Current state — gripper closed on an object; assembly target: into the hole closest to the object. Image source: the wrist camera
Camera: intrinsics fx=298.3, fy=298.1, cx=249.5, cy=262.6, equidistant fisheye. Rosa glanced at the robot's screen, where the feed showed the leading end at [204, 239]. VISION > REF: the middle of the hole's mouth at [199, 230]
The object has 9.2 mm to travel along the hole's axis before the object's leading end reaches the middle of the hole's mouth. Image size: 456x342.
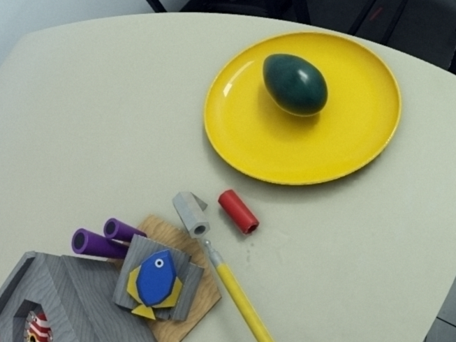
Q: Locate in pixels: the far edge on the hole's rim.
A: [201, 233]
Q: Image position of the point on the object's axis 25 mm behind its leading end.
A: [218, 262]
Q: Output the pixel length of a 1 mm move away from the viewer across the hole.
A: 0.8
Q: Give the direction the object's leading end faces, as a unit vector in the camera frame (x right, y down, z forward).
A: [-0.49, -0.74, 0.46]
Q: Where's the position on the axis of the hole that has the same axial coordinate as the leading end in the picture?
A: [204, 237]
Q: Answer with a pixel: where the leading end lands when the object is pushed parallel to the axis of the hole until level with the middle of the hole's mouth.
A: [200, 231]
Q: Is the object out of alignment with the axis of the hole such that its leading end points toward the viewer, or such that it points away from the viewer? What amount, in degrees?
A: 1 degree toward
